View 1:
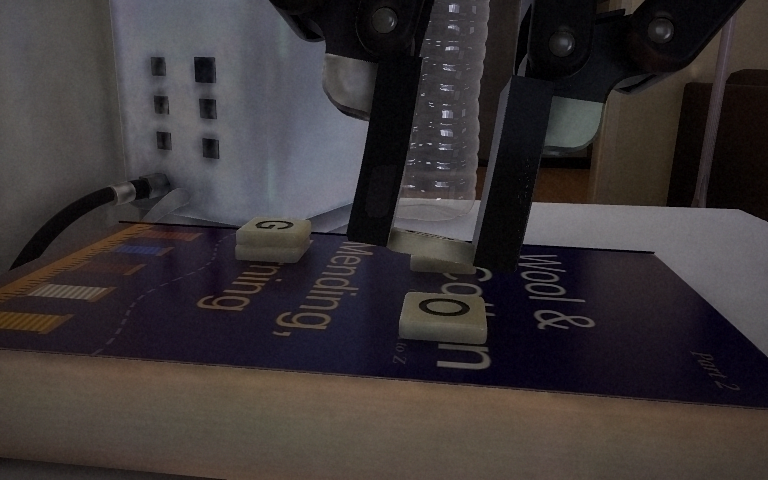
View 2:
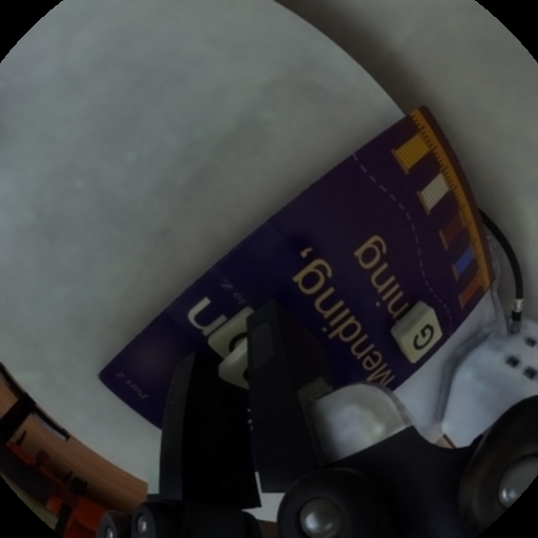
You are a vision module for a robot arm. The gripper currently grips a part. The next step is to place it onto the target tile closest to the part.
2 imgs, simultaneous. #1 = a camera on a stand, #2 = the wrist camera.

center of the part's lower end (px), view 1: (425, 253)
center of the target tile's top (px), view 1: (443, 307)
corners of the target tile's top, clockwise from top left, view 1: (405, 289), (484, 295), (488, 326), (398, 320)
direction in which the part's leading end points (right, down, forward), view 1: [-0.19, 0.98, 0.06]
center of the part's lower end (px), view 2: (261, 361)
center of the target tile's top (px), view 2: (245, 346)
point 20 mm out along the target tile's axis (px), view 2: (247, 384)
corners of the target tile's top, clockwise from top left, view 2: (205, 343), (248, 309), (285, 347), (243, 377)
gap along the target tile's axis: 12 mm
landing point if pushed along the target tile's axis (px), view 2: (259, 340)
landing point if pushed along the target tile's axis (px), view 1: (423, 303)
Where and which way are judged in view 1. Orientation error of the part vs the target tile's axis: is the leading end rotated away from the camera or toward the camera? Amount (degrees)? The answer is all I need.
13° toward
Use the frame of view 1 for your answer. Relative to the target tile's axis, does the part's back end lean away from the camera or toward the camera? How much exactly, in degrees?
13° away
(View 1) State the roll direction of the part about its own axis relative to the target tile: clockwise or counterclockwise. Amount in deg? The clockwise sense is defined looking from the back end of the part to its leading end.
13° counterclockwise
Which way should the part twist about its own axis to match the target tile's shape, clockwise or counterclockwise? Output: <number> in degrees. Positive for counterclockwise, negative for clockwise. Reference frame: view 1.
-13
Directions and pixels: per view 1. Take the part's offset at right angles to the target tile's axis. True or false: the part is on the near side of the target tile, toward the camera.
False
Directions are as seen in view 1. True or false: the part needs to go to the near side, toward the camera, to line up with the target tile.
True
